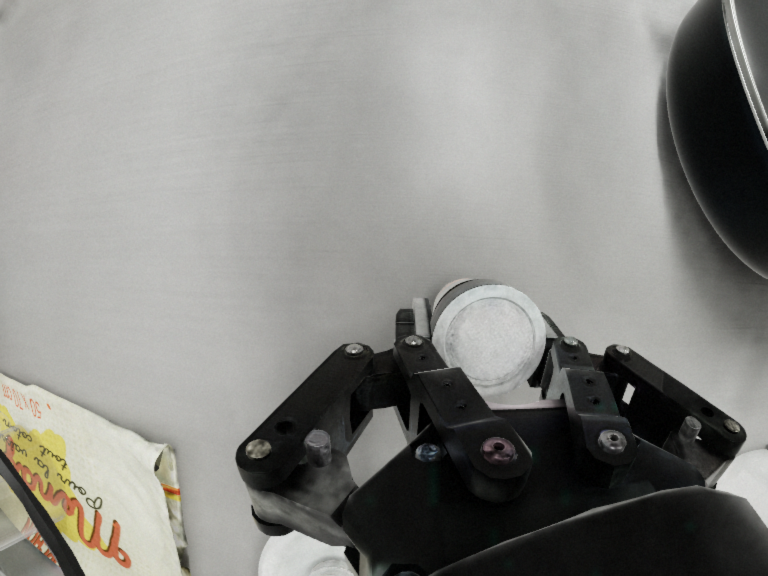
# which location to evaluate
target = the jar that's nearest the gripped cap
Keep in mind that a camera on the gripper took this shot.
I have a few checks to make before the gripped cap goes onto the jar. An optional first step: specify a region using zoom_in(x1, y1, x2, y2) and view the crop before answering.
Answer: zoom_in(380, 240, 560, 420)
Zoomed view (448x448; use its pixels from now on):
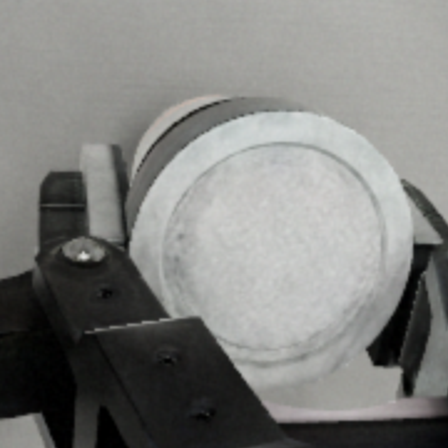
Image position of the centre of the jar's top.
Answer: x=247, y=219
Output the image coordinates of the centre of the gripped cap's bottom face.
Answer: x=255, y=232
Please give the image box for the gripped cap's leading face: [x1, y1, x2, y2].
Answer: [121, 97, 383, 358]
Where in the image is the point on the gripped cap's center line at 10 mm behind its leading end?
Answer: x=271, y=252
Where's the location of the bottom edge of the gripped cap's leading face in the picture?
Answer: x=246, y=358
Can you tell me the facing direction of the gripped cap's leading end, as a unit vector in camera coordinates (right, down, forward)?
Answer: [0.02, -0.17, 0.98]
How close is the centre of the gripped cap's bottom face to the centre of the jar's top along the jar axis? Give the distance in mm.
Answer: Hard to tell when looking along the axis: roughly 11 to 28 mm. A look from the side would settle it.
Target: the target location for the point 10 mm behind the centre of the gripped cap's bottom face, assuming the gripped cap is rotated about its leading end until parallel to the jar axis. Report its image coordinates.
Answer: x=263, y=242
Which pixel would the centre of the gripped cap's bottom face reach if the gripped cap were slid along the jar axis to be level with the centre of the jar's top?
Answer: x=244, y=217
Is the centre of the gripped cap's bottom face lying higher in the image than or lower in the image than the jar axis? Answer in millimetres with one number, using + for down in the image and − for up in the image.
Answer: -0.3
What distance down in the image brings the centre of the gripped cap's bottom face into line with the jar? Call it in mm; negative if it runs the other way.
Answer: 0.3
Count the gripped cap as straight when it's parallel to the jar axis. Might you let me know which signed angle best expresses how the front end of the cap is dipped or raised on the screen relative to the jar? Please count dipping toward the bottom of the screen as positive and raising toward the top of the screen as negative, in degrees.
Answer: -8.4°
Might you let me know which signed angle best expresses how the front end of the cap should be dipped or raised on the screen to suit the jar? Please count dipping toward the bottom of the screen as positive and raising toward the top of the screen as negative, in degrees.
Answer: +8.4°
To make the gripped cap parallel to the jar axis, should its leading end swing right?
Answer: yes
